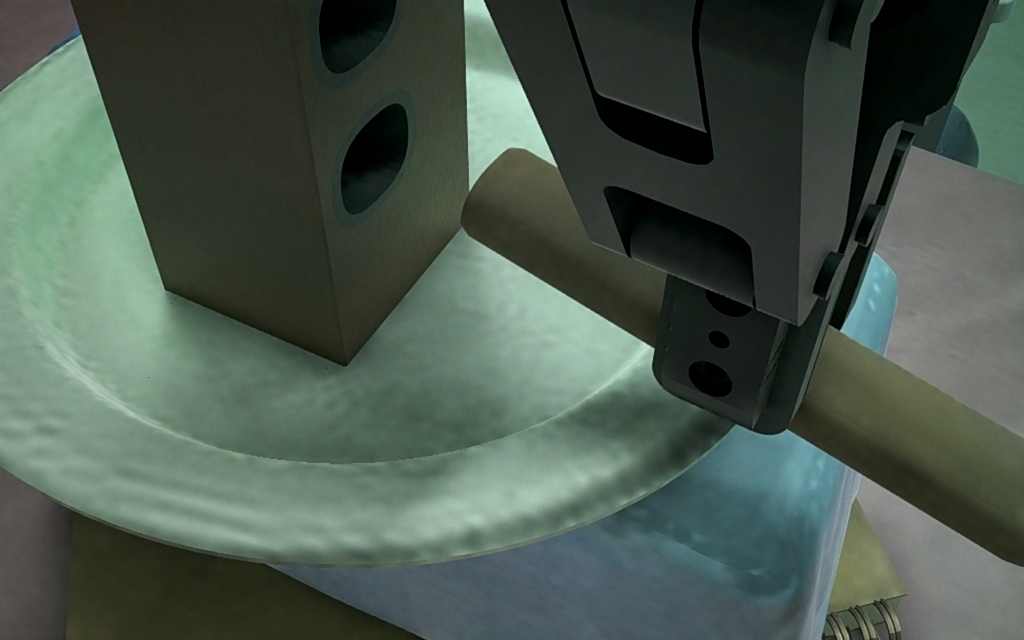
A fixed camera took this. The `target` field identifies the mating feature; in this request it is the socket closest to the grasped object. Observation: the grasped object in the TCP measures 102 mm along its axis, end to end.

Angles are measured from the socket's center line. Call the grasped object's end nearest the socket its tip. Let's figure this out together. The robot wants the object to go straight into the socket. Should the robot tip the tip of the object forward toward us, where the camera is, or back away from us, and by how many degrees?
Back away from us, 5 degrees.
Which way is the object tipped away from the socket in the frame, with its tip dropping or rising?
rising
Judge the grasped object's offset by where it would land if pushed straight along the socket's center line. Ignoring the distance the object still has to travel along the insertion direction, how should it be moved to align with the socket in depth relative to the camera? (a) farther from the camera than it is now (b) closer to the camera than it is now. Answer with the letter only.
a
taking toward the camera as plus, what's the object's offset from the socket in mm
+1 mm
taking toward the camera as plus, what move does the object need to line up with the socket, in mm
-1 mm
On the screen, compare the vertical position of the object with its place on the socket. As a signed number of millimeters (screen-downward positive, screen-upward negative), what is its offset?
-2 mm
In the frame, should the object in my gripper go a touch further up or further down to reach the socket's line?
down
